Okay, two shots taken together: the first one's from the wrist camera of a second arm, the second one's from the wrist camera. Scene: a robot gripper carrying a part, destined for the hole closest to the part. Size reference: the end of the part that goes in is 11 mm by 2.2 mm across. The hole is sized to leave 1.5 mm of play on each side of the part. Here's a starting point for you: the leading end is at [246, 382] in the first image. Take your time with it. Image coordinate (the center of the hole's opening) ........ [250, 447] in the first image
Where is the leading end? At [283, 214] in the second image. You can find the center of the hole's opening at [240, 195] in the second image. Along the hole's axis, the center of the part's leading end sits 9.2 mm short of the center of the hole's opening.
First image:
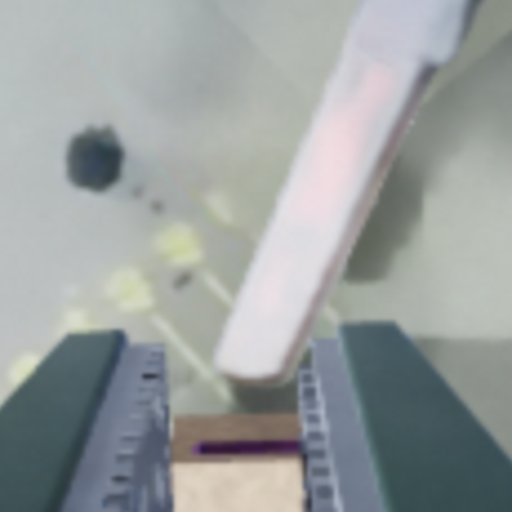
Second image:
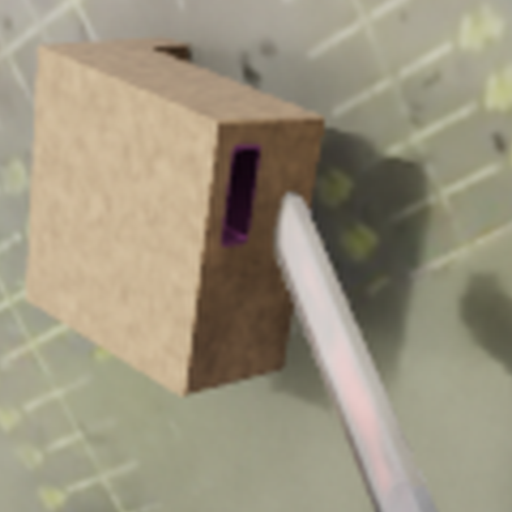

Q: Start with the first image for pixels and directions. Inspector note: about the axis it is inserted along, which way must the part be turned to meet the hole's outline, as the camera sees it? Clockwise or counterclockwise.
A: clockwise

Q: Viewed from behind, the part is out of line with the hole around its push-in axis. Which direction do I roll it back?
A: Clockwise

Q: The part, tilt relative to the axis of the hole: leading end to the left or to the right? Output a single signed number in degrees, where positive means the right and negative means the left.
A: -19

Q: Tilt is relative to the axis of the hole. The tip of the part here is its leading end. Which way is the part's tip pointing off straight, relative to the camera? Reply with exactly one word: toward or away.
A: away

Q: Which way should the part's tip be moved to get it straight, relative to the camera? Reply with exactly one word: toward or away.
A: toward

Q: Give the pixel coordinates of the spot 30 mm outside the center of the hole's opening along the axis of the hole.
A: [243, 229]

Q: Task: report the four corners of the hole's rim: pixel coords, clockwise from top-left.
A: [199, 443], [301, 440], [302, 452], [198, 454]

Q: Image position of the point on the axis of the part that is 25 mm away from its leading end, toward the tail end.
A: [309, 239]

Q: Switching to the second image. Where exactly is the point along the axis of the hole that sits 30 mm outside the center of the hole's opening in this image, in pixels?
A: [390, 266]

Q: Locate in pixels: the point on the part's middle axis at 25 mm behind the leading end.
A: [332, 334]

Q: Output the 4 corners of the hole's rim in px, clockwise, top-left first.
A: [234, 150], [259, 148], [246, 238], [222, 242]

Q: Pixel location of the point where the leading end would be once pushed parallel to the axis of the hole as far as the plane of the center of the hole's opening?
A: [240, 194]

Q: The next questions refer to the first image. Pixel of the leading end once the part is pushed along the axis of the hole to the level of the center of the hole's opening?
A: [248, 447]

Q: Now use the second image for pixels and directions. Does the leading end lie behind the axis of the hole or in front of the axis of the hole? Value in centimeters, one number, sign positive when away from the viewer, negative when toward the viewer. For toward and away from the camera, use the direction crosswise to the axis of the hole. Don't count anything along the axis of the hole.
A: -0.02

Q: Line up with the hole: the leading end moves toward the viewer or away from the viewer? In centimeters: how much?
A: 0.02 cm away
